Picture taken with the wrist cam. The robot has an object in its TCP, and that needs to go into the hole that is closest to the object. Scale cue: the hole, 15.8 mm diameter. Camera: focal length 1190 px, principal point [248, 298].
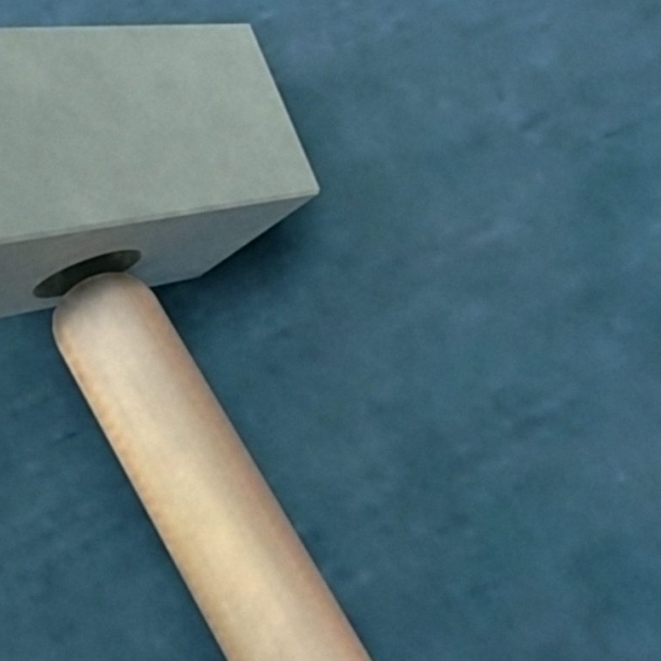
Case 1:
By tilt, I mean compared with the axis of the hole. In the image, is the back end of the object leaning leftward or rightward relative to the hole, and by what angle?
Rightward, 7°
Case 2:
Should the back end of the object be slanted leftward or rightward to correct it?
It should be slanted leftward.
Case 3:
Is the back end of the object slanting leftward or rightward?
It slants rightward.
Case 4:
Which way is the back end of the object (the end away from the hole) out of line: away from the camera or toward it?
Toward it
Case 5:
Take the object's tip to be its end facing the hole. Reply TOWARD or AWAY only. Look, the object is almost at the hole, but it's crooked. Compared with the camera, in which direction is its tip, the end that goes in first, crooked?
AWAY
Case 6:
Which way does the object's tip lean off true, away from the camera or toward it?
Away
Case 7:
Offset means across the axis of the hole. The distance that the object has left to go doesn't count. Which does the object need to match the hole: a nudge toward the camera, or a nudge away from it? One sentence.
It needs a nudge toward the camera.
